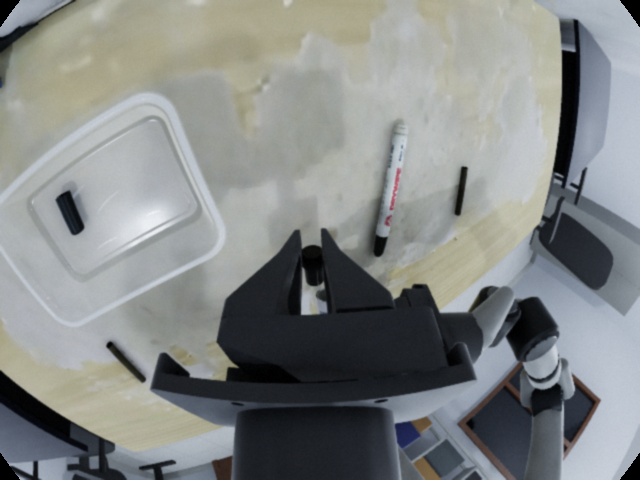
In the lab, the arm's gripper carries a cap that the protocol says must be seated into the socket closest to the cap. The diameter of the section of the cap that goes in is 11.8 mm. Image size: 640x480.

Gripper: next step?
Tilt the cap's back end 3 degrees farther from the camera, pivoting on its leading end. Move the cap 6 mm right and 6 mm farther from the camera. Then slide it straight in.
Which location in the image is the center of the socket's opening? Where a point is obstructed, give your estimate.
(325, 294)
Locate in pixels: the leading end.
(314, 280)
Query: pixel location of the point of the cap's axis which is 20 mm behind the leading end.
(312, 256)
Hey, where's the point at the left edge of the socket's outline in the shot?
(317, 295)
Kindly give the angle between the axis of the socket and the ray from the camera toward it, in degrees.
45 degrees
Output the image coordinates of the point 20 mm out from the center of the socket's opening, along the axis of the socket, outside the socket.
(324, 273)
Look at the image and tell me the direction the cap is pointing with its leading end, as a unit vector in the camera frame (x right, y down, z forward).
[0.06, 0.80, 0.59]
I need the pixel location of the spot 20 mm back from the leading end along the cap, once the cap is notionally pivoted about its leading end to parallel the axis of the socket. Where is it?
(312, 255)
